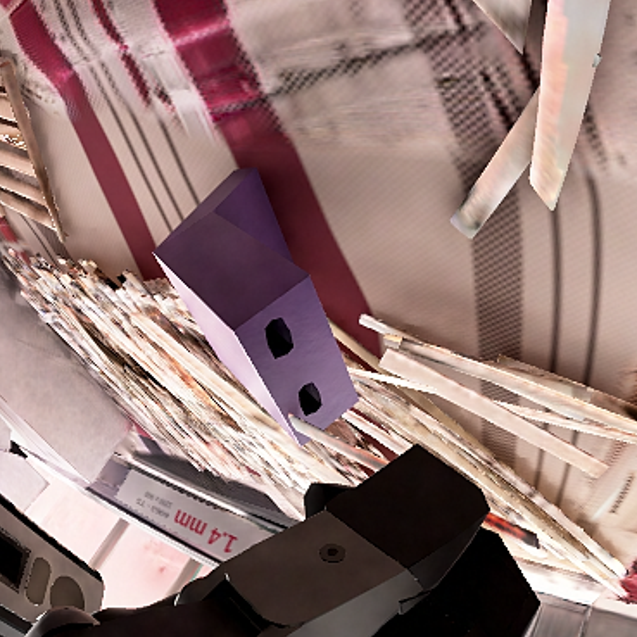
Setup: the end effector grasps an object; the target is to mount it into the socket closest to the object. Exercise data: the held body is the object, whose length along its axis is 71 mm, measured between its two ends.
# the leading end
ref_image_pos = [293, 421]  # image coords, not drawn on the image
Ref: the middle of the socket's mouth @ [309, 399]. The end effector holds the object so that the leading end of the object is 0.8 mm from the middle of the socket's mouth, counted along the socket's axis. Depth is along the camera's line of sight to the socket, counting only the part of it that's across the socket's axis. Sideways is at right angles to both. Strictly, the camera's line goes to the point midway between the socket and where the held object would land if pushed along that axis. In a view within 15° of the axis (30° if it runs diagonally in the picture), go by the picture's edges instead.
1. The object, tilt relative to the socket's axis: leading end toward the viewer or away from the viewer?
away
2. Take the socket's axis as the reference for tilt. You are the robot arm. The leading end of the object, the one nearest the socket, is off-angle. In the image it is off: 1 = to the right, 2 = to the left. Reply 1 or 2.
2
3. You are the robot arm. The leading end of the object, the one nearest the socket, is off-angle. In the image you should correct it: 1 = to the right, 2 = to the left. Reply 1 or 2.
1
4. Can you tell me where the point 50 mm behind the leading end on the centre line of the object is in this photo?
[449, 500]
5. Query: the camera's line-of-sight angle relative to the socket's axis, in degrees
50 degrees
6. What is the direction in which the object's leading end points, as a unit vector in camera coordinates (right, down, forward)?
[-0.64, -0.23, 0.74]
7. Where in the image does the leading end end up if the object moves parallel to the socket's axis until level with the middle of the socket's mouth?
[291, 420]
